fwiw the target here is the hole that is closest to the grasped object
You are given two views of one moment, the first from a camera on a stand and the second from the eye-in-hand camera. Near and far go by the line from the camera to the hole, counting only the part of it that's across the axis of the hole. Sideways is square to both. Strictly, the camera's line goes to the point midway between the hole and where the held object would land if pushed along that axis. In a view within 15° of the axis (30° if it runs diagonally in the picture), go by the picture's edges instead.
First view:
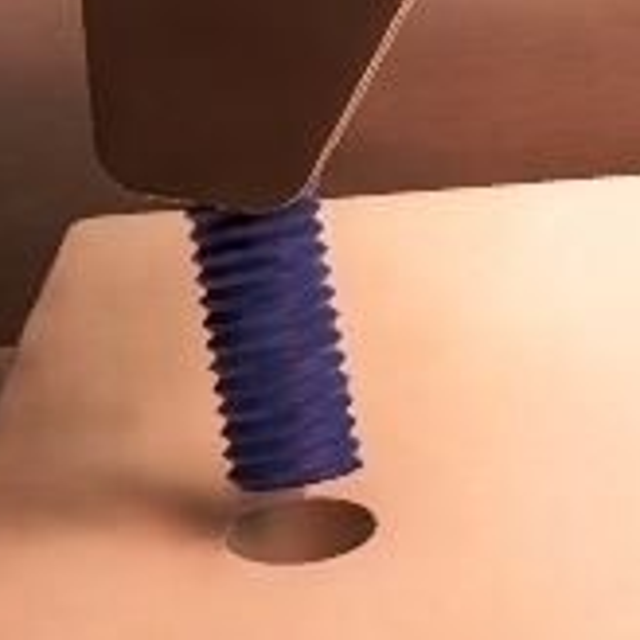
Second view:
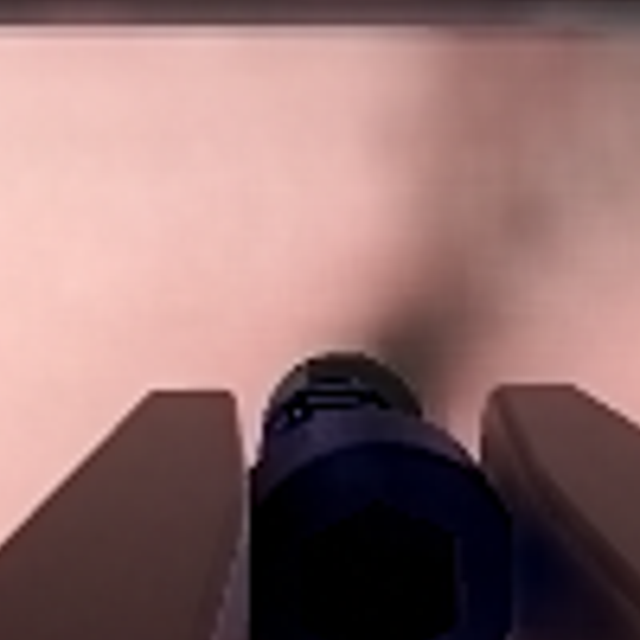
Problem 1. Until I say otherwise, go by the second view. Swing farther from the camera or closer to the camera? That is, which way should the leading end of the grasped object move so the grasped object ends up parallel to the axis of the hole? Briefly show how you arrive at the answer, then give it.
Leading end at (331, 450)
20 mm back along its center line: (362, 537)
If it were straight, that would be at (264, 570)
The difference has a component of 71.5 px closer to the camera
At about 20.09 px/mm, that's 71.5 / 20.09 = 3.6 mm
Its tail end leans asin(3.6 / 20) = 10° that way, so its leading end points farther from the camera
Answer: Closer

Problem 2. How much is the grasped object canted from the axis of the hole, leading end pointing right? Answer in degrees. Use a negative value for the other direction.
-9
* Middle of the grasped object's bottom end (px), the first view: (296, 475)
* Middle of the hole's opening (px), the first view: (300, 527)
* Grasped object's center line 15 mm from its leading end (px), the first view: (255, 226)
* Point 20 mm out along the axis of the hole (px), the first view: (271, 206)
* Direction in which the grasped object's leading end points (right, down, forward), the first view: [0.16, 0.99, 0.04]
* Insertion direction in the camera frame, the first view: [0.06, 0.96, 0.26]
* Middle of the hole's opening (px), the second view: (343, 432)
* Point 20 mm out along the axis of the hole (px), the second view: (280, 546)
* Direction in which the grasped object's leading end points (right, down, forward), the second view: [0.06, -0.06, 1.00]
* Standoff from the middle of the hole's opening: 3.4 mm
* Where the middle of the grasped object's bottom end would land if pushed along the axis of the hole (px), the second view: (341, 433)
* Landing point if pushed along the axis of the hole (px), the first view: (301, 528)

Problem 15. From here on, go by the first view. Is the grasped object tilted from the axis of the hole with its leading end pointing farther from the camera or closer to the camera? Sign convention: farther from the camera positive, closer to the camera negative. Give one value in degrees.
-13

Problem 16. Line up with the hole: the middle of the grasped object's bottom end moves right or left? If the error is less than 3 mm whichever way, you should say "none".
none
